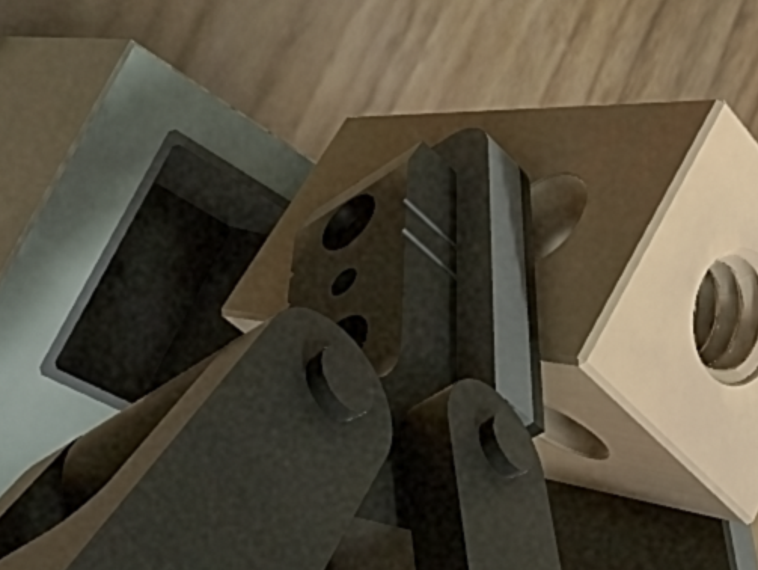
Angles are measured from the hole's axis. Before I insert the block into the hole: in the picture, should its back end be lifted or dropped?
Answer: Dropped
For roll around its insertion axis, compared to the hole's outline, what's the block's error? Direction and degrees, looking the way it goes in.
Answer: Clockwise 9°
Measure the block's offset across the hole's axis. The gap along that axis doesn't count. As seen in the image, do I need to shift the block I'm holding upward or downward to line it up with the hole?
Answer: downward
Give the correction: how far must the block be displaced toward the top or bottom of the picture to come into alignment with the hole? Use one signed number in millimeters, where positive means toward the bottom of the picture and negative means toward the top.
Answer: +8.2 mm
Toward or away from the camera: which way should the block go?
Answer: Toward the camera
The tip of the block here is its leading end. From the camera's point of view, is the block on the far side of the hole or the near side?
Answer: The far side
